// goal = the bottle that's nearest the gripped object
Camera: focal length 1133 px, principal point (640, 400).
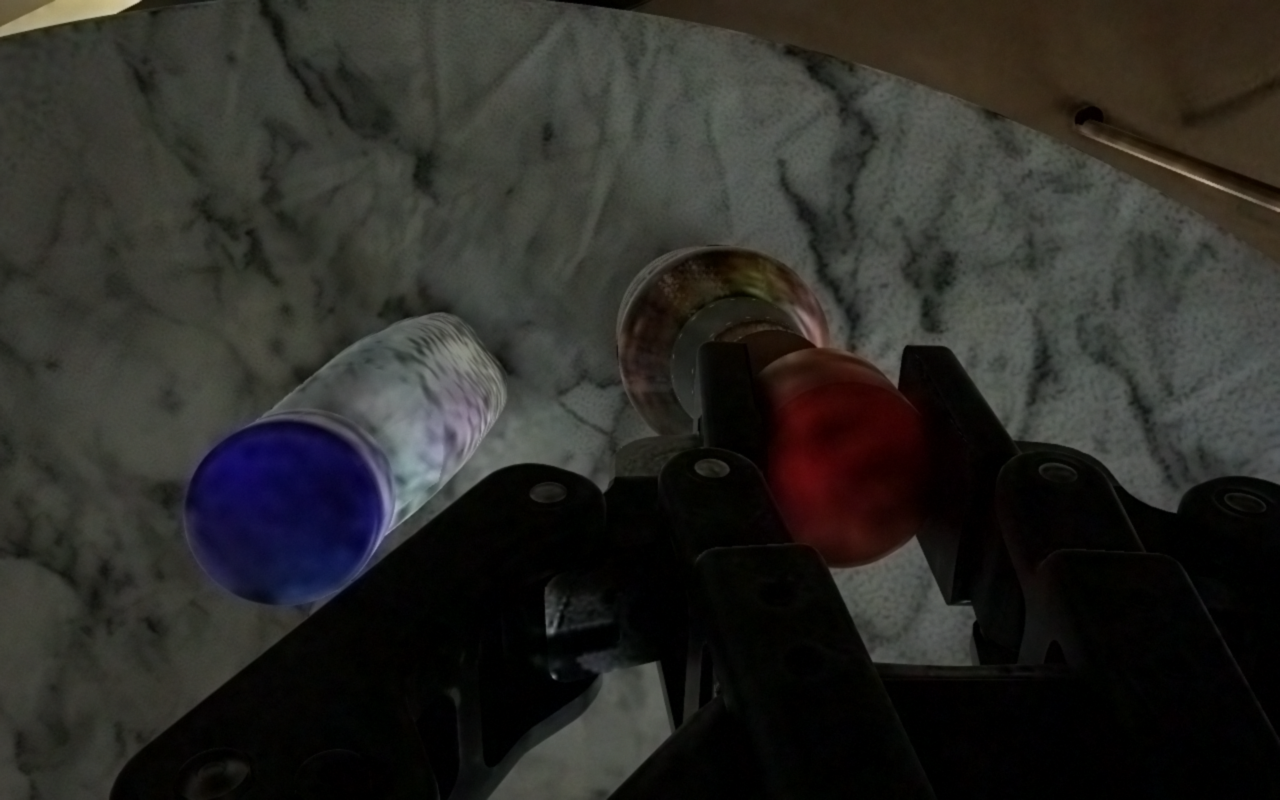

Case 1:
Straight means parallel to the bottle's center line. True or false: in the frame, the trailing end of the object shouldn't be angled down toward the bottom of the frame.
True

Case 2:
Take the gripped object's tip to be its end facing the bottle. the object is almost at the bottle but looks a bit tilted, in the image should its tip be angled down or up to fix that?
its tip should be angled down.

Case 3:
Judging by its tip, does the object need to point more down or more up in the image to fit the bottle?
down

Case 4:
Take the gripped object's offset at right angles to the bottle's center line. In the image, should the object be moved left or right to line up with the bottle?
Left

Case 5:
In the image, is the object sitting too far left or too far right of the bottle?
Right

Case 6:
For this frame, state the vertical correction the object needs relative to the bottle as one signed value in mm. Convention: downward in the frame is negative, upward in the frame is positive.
+3.7 mm

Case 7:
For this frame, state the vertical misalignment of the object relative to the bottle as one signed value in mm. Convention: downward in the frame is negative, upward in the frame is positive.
-3.7 mm

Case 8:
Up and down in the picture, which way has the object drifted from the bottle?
Down
